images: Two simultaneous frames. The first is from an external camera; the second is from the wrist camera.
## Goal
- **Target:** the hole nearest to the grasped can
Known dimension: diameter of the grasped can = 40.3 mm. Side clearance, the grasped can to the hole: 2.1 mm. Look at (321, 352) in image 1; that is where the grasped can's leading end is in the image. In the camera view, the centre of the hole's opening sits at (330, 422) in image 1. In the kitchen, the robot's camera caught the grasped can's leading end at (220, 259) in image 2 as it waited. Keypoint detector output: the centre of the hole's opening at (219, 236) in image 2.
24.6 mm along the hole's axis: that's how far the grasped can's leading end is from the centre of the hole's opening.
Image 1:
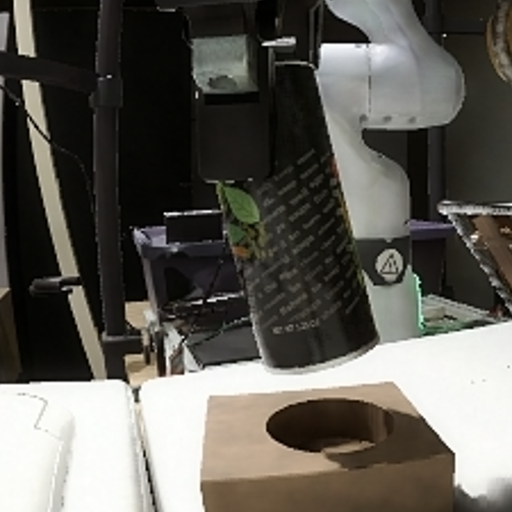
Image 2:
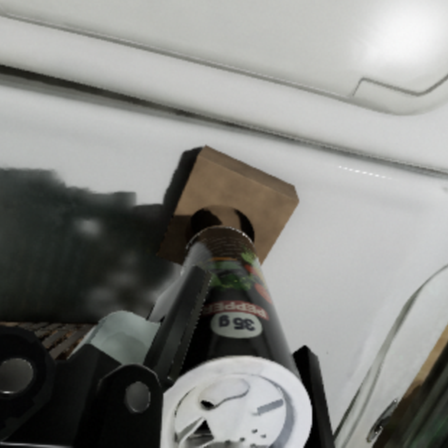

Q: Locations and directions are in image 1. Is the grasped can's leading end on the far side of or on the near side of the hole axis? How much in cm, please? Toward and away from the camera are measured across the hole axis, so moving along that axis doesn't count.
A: 0.27 cm to the far side

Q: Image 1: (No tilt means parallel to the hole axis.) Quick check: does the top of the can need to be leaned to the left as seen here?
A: No.

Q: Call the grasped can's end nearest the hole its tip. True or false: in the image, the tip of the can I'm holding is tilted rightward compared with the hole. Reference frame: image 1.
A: True
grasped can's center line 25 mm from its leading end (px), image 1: (302, 281)
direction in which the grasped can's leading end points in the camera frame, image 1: [0.23, 0.97, 0.11]
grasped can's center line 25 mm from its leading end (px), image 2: (222, 283)
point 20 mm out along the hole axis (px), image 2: (215, 254)
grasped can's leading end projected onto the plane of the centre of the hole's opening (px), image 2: (225, 236)
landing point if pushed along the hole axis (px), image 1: (324, 419)
